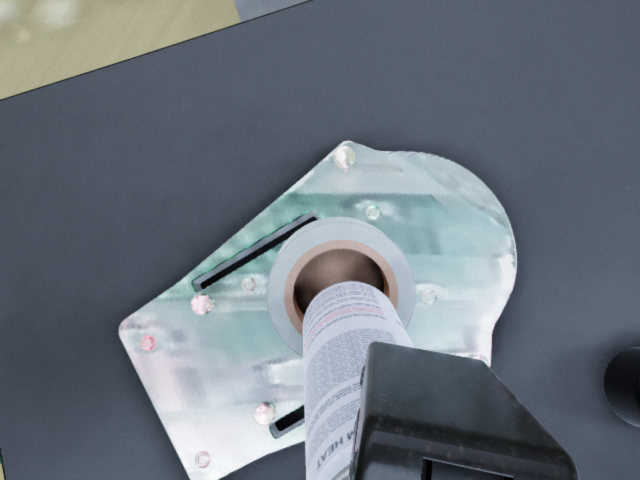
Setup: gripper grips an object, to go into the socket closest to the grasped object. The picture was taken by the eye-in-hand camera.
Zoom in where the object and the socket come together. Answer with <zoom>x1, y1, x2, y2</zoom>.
<zoom>180, 170, 460, 450</zoom>
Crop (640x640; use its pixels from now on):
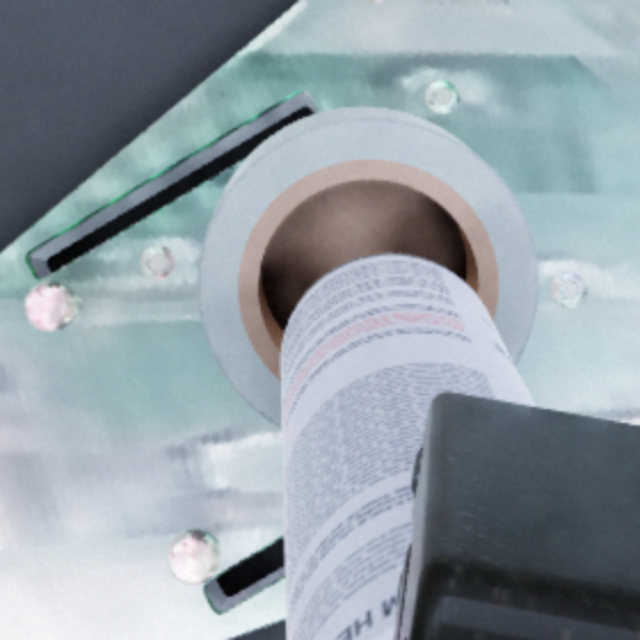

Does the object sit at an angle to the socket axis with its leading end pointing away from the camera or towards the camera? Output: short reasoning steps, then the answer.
If it were straight, the object would be seen about 18° from end-on
It's seen about 24° from end-on
Its tail end leans 24 - 18 = 6° away from the camera, so its leading end points towards the camera
Answer: towards

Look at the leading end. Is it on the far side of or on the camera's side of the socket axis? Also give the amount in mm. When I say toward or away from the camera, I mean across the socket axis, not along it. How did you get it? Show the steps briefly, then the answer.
Leading end at [387, 351], socket at [368, 288]
Gap along the axis ≈ 3.4 mm
Pushed straight in, it lands at [386, 347]
Its miss has a component of 61.0 px away from the camera
Scale that way ≈ 3.88 px/mm
Offset = 61.0 / 3.88 = 15.7 mm
Answer: far side, 15.7 mm

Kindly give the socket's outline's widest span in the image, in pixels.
221 px

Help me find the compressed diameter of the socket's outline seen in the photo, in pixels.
213 px

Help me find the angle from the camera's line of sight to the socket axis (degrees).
15 degrees

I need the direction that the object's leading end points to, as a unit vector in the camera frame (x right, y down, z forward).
[-0.04, -0.24, 0.97]

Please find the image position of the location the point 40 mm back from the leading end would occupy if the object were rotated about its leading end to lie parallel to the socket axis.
[402, 409]

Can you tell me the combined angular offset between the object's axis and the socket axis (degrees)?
6 degrees
